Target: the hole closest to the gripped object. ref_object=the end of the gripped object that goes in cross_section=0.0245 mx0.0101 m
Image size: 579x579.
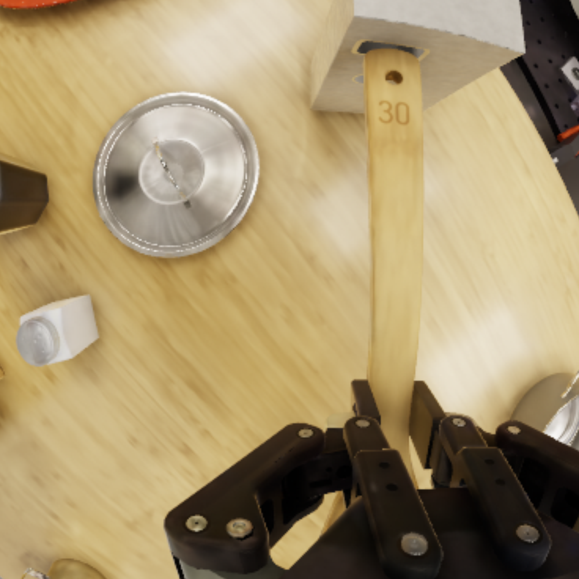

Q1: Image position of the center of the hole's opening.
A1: [390, 50]

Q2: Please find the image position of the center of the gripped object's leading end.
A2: [390, 52]

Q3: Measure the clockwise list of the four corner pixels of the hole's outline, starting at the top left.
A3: [363, 40], [426, 50], [415, 60], [355, 52]

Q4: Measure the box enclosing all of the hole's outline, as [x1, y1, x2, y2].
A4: [355, 40, 426, 60]

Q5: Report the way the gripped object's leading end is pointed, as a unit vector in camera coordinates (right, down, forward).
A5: [0.01, -0.98, -0.22]

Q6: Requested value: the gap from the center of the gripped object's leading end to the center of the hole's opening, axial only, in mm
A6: 3 mm

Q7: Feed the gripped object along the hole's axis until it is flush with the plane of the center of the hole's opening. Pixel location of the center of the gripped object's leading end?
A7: [390, 47]

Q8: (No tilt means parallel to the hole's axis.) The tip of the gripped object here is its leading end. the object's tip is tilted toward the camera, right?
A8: no

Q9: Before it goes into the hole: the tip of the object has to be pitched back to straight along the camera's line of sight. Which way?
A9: Toward the lens

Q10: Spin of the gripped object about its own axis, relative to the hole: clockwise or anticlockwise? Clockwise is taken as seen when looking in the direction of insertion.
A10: anticlockwise

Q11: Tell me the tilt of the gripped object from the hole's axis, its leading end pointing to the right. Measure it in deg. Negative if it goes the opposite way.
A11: -1.1

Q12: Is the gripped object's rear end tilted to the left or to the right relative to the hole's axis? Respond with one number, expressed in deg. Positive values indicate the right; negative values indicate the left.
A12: 1.1
